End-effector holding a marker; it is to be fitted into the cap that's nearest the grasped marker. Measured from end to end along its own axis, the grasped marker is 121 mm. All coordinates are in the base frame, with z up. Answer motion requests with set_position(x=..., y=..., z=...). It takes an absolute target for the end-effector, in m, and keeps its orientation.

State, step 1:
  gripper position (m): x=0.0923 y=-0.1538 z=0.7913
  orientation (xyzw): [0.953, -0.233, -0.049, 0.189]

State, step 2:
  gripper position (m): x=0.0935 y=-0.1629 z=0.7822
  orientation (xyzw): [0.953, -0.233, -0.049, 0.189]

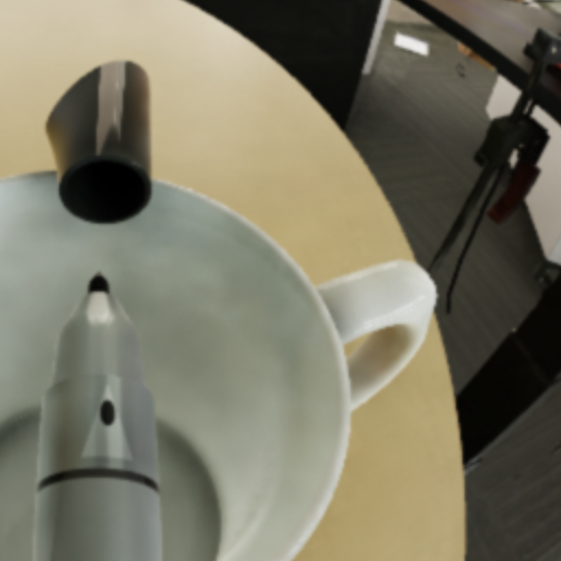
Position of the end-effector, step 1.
x=0.0923 y=-0.1538 z=0.7913
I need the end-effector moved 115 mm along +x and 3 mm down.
set_position(x=0.2085, y=-0.1629, z=0.7792)
